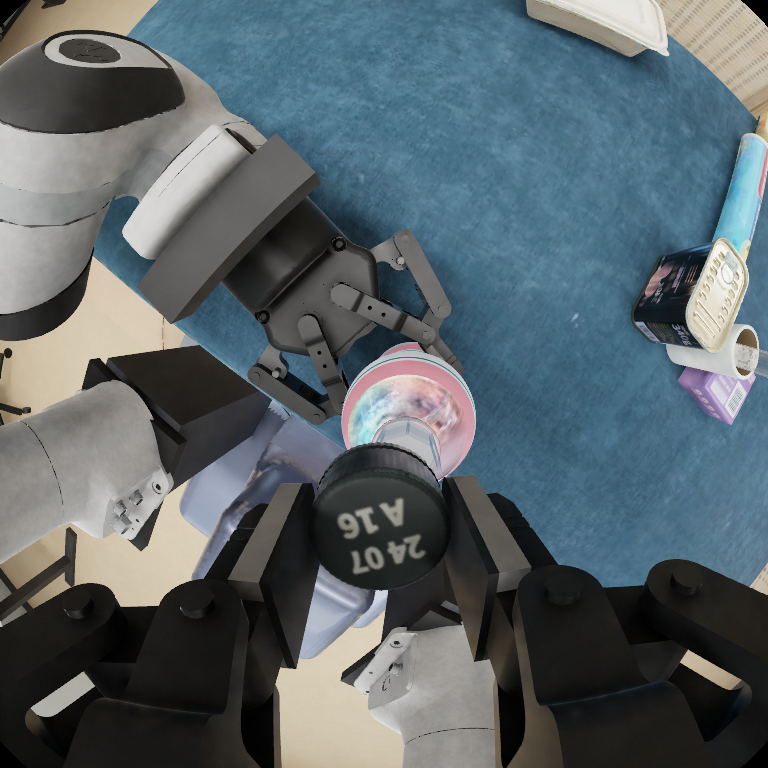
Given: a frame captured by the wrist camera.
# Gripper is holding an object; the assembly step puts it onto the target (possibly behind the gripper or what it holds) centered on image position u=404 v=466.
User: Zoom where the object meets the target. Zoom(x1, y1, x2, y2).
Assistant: zoom(270, 370, 510, 610)
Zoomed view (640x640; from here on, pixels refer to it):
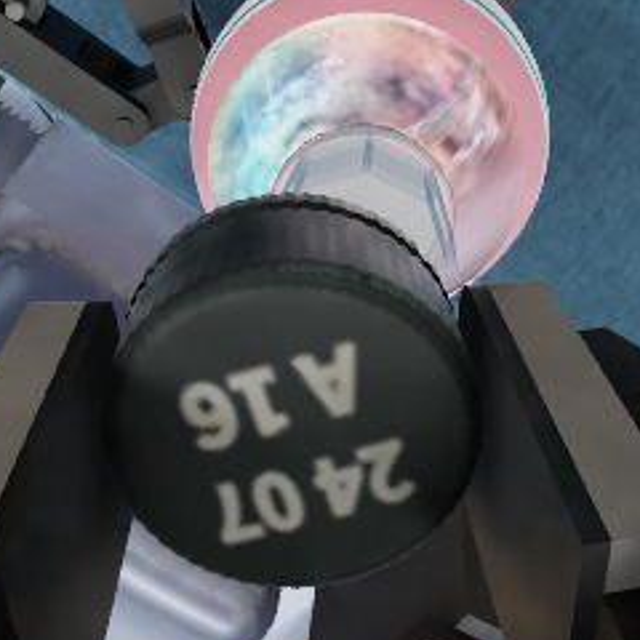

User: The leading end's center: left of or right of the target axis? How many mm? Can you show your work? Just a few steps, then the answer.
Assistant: Leading end at (290, 348), target at (357, 257)
Gap along the axis ≈ 34.2 mm
Pushed straight on, it lands at (319, 223)
Its miss has a component of 42.7 px left
Scale that way ≈ 7.84 px/mm
Offset = 42.7 / 7.84 = 5.4 mm
So: left, 5.4 mm

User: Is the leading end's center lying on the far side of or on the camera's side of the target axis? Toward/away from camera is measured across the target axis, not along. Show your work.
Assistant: Leading end at (290, 348), target at (357, 257)
Gap along the axis ≈ 34.2 mm
Pushed straight on, it lands at (319, 223)
Its miss has a component of 27.5 px towards the camera
Scale that way ≈ 7.24 px/mm
Offset = 27.5 / 7.24 = 3.8 mm
So: camera's side

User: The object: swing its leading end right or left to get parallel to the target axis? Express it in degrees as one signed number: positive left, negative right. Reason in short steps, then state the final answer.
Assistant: Leading end at (290, 348)
10 mm back along its center line: (291, 396)
If it were straight, that would be at (278, 402)
The difference has a component of 12.5 px right
At about 11.85 px/mm, that's 12.5 / 11.85 = 1.1 mm
Its tail end leans asin(1.1 / 10) = 6° that way, so its leading end points left
So: -6

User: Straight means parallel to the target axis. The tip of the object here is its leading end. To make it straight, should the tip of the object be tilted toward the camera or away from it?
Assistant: The tip should be tilted 4° toward the camera.
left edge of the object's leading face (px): (126, 324)
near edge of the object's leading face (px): (314, 192)
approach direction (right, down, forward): [0.10, -0.16, 0.98]
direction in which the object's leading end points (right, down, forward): [-0.02, -0.10, 0.99]
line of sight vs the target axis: 23°
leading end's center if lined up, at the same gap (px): (341, 391)
